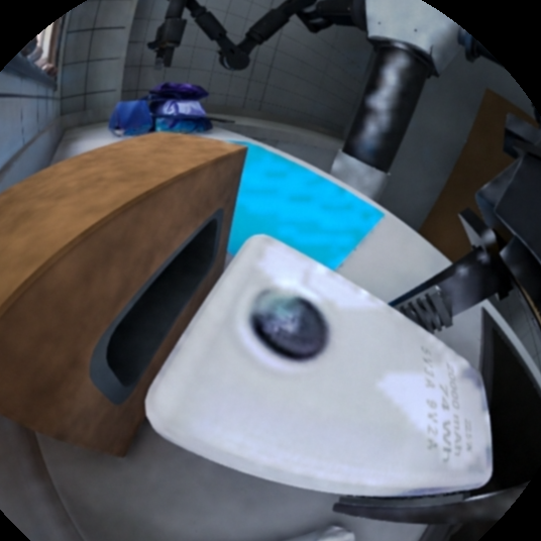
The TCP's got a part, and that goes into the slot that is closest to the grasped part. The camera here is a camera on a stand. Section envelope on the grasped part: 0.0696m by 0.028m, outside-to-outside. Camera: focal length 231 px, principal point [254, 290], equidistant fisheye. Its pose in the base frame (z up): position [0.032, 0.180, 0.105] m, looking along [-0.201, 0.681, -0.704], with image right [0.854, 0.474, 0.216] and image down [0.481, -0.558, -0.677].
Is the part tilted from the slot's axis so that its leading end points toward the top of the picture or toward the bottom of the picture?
up
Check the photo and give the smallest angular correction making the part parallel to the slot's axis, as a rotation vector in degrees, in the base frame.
[2, -8, 2]
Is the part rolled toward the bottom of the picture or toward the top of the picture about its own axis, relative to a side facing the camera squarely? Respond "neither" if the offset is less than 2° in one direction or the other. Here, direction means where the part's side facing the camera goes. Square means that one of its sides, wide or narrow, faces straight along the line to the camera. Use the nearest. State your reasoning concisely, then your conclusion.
Across its leading end, its midline runs from [142, 410] to [241, 252]
Square to the camera, that would run from [156, 404] to [251, 222]
So it's rolled about 33° toward the top of the picture
Final answer: up
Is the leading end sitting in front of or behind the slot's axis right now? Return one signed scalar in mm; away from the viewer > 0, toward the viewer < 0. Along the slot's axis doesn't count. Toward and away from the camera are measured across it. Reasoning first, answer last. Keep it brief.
Leading end at [201, 312], slot at [175, 290]
Gap along the axis ≈ 13.9 mm
Pushed straight in, it lands at [160, 295]
Its miss has a component of 11.9 px toward the viewer
Scale that way ≈ 1.16 px/mm
Offset = 11.9 / 1.16 = 10.3 mm
Final answer: -10.3
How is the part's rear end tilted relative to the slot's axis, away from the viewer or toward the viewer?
away
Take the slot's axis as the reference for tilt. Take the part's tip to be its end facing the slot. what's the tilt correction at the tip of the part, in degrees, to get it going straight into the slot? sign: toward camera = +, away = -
-5°
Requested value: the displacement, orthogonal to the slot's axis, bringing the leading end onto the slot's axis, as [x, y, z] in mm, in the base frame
[-1.9, 8.4, -6.3]
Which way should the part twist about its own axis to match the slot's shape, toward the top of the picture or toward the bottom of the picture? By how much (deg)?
up, 2°
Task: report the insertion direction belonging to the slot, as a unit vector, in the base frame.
[-0.98, -0.22, 0.00]
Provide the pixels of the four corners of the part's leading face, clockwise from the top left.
[250, 230], [233, 271], [146, 415], [136, 401]
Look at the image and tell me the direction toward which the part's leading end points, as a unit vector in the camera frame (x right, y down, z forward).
[-0.89, -0.46, -0.03]
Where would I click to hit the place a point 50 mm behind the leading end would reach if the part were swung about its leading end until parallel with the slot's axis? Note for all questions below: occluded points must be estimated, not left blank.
[359, 368]
